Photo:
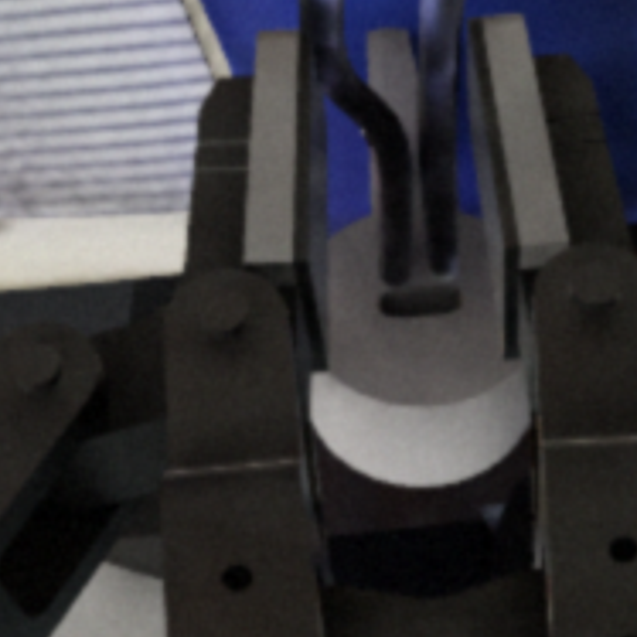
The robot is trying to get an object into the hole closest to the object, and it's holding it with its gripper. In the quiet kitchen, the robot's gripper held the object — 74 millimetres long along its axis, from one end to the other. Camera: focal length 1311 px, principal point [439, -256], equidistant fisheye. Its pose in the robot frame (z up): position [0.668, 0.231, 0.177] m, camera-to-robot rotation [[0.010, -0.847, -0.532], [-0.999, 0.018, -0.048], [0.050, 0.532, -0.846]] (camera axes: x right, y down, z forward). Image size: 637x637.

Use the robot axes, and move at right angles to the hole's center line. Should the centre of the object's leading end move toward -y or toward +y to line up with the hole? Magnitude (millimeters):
0.0 mm
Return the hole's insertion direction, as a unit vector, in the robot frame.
[-1.00, 0.00, 0.00]
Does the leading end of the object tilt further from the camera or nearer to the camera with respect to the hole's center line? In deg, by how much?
0 degrees
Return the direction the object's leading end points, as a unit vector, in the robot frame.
[-1.00, -0.01, 0.01]
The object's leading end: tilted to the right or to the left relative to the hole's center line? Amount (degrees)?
0 degrees
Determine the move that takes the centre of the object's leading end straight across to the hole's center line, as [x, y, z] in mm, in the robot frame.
[0.0, 0.0, 3.1]
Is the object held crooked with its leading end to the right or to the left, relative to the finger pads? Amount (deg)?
2 degrees left
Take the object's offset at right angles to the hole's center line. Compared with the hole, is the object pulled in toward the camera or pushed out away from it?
Pushed out
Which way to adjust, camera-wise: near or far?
Near.
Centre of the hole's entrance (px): [420, 301]
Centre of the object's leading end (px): [420, 278]
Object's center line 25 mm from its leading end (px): [418, 173]
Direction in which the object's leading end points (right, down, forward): [0.00, 0.85, 0.53]
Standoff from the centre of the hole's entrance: 1.8 mm
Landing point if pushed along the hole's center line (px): [420, 285]
